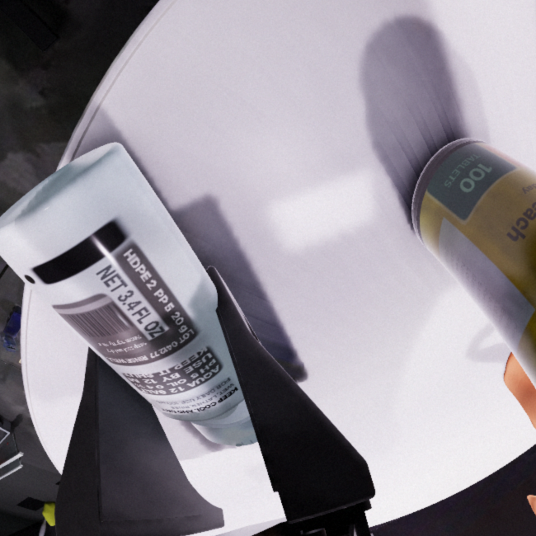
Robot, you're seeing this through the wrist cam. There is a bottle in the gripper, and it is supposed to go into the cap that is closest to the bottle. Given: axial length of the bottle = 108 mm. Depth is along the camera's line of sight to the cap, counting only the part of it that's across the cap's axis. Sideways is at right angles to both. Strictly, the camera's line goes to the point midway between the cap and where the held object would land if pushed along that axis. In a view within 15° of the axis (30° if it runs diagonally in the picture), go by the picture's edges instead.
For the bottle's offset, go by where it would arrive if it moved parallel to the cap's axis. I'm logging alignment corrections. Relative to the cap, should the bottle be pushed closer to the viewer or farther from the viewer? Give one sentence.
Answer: It should be pushed farther from the viewer.
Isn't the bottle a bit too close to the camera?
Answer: Yes
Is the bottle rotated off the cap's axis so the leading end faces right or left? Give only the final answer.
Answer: Right
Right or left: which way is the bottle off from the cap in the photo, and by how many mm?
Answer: Left, 4.8 mm
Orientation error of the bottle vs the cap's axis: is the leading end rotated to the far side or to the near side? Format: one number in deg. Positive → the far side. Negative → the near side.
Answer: 1
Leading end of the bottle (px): x=220, y=400
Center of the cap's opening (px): x=231, y=396
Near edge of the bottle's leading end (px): x=231, y=414
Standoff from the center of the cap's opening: 4.9 mm
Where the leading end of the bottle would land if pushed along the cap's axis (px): x=224, y=406
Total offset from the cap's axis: 5.2 mm
